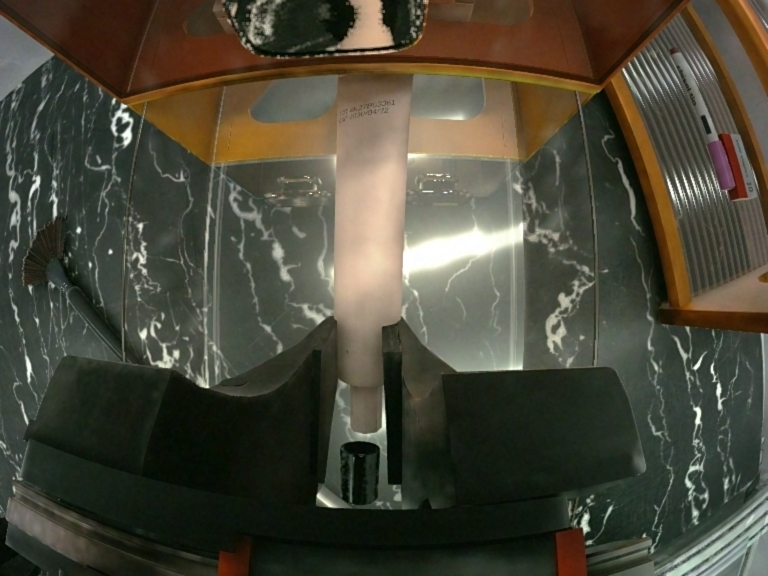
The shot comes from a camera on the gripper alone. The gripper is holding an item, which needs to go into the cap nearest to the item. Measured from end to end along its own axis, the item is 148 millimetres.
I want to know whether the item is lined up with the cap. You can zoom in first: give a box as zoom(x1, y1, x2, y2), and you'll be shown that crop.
zoom(280, 340, 450, 510)
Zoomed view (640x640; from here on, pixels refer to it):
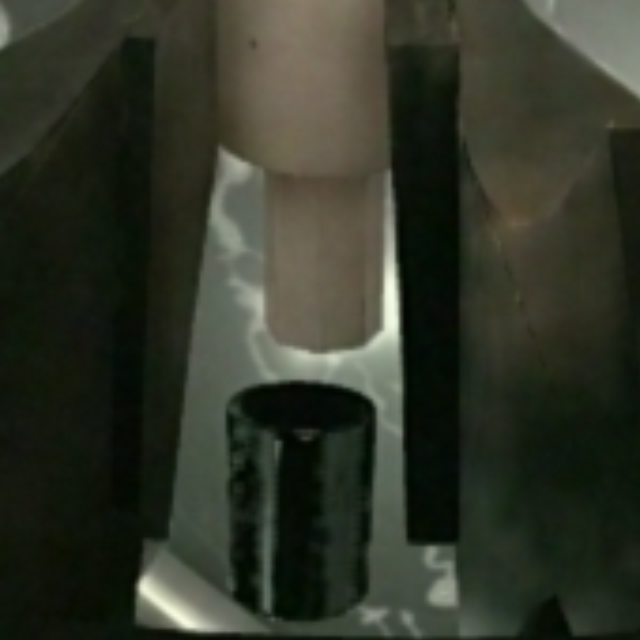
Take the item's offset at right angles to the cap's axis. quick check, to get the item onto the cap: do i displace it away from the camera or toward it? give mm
away from the camera, 2.0 mm
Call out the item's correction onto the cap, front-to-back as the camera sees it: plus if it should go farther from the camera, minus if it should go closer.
+2.0 mm
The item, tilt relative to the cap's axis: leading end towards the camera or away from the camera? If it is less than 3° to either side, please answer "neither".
away
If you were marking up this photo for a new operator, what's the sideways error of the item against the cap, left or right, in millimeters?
Right, 2.3 mm
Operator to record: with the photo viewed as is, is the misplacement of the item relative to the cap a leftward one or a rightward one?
Rightward
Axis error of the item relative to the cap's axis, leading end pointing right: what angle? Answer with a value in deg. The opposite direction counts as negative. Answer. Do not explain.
1
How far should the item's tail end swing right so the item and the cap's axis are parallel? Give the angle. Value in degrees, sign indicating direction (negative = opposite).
1
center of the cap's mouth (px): (301, 405)
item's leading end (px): (323, 327)
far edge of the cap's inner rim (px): (302, 383)
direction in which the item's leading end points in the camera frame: [-0.02, 0.99, 0.11]
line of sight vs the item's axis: 62°
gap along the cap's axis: 10.6 mm
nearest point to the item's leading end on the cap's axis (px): (303, 320)
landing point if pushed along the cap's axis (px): (321, 413)
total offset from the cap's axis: 3.0 mm
